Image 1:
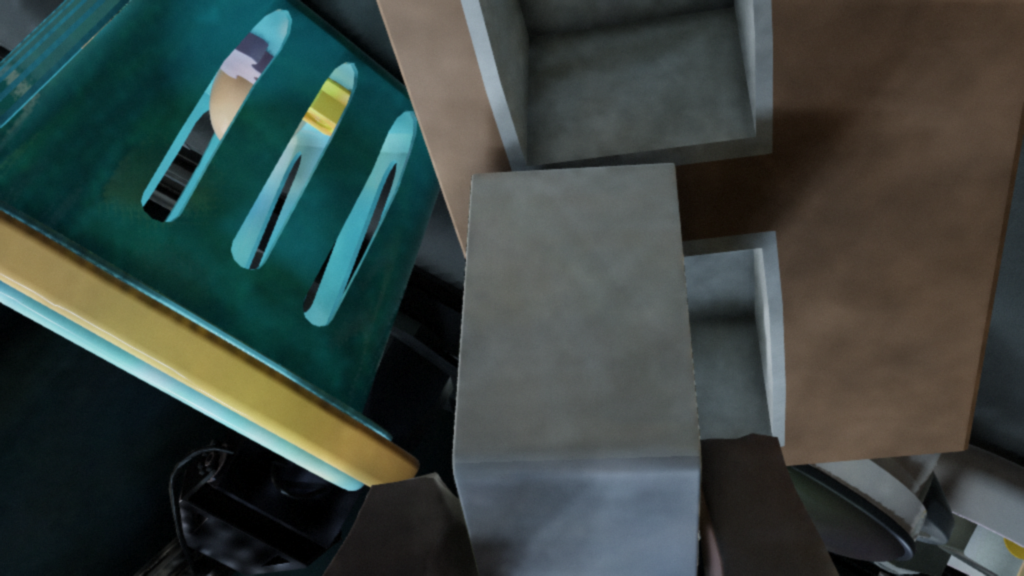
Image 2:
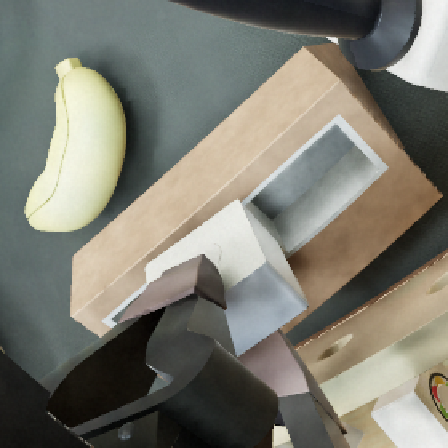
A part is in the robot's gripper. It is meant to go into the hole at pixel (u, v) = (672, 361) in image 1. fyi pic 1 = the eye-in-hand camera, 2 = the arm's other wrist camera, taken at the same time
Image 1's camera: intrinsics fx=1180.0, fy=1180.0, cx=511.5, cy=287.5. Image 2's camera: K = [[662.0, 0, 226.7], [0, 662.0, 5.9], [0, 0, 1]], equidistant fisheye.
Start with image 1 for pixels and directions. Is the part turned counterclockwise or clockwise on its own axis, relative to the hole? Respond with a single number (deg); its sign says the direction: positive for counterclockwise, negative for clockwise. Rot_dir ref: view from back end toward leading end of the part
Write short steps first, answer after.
Across its leading end, its midline runs from (491, 281) to (673, 273)
Matched to the hole, that would run from (493, 287) to (673, 267)
So it's rolled about 5° clockwise
So: -5
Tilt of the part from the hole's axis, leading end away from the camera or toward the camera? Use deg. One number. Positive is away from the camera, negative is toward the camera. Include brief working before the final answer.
Leading end at (582, 277)
30 mm back along its center line: (585, 503)
If it were straight, that would be at (587, 504)
The difference has a component of 1.2 px toward the camera
At about 5.04 px/mm, that's 1.2 / 5.04 = 0.2 mm
Its back end leans asin(0.2 / 30) = 0° that way
So: 0
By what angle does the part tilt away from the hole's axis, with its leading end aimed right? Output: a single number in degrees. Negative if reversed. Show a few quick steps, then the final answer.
Leading end at (582, 277)
30 mm back along its center line: (585, 503)
If it were straight, that would be at (587, 504)
The difference has a component of 1.6 px left
At about 9.96 px/mm, that's 1.6 / 9.96 = 0.2 mm
Its back end leans asin(0.2 / 30) = 0° that way
So: 0
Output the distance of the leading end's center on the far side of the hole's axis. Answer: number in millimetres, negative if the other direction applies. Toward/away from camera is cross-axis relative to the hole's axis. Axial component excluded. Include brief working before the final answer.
Image 1: leading end at (582, 277), hole at (672, 361)
Image 2: leading end at (211, 253), hole at (179, 303)
Let g be the gap along the axis, d the offset away from image 1's camera, and s the offset to the right in image 1
s ≈ -10.5 mm
In image 1 it looks -10.5 mm out along the axis: 0.81 g + 0.59 d + 0.02 s = -10.5
In image 2 it looks 12.9 mm across the axis (right is positive): -0.86 d + 0.5 s = 12.9
Solving: g = 2.7 mm, d = -21.1 mm
So: -21.1
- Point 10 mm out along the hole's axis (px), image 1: (678, 425)
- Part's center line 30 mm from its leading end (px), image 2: (228, 308)
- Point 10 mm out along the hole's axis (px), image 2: (183, 321)
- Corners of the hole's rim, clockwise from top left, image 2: (109, 318), (197, 245), (249, 286), (163, 355)
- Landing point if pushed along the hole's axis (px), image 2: (209, 249)
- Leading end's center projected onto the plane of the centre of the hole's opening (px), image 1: (581, 260)
